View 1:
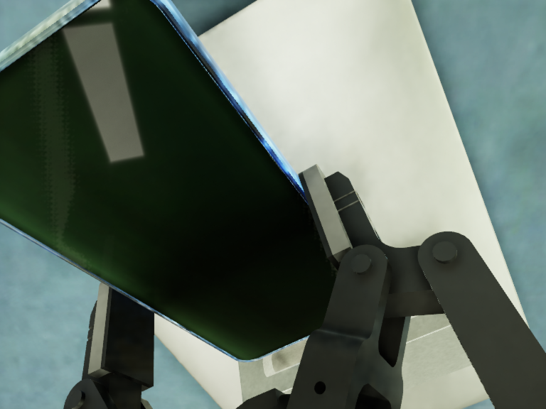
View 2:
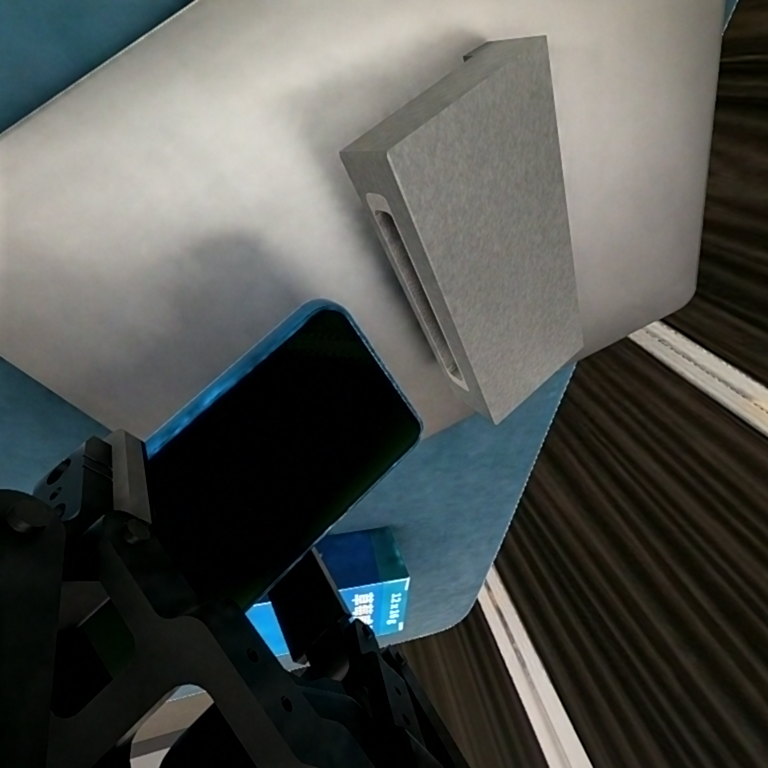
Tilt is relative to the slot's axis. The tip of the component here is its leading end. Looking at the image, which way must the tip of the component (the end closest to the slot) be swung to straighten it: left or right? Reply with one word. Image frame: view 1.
left
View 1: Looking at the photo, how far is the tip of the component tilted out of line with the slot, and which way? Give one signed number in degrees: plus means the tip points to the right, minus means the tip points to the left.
2°
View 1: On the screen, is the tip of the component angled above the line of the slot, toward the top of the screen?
Yes
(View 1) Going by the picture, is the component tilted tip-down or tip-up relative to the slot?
tip-up
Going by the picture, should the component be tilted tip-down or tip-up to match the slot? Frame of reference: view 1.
tip-down
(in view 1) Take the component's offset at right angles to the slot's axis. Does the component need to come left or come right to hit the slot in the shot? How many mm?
Right, 4.5 mm
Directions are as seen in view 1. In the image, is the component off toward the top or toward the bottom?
Bottom
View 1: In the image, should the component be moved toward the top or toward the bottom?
Top
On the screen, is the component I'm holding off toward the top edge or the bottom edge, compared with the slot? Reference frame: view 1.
bottom
